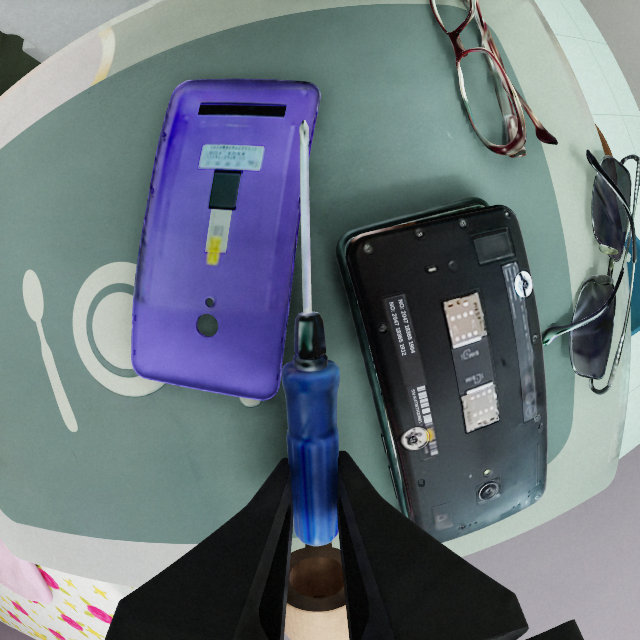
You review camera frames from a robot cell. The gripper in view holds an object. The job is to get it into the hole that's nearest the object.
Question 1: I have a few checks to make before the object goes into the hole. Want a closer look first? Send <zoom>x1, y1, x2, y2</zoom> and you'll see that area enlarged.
<zoom>140, 340, 440, 640</zoom>
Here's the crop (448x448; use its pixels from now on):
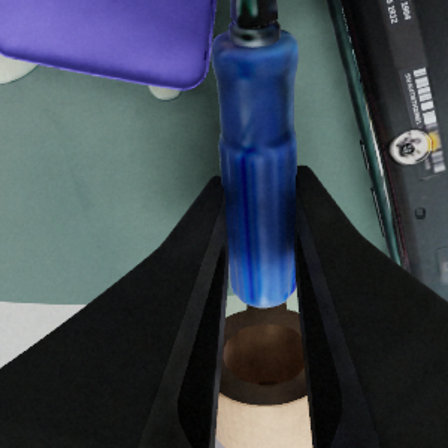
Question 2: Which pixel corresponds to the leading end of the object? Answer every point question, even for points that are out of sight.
(263, 289)
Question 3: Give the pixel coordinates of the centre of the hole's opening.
(266, 353)
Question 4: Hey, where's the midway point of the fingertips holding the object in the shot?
(260, 190)
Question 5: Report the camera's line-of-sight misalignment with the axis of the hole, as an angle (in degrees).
37
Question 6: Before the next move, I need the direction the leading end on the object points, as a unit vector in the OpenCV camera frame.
[0.02, 0.97, 0.23]
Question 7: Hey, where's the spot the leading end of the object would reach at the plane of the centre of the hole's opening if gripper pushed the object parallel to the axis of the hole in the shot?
(265, 318)
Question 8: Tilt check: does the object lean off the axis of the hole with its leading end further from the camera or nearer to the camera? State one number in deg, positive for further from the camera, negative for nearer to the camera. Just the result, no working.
+5
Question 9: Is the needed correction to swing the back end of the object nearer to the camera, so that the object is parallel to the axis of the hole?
no
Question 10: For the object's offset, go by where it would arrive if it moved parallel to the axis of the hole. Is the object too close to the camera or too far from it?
Too far
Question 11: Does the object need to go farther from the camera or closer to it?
Closer to the camera, by 12 mm.
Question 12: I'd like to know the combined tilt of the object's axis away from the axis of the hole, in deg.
5
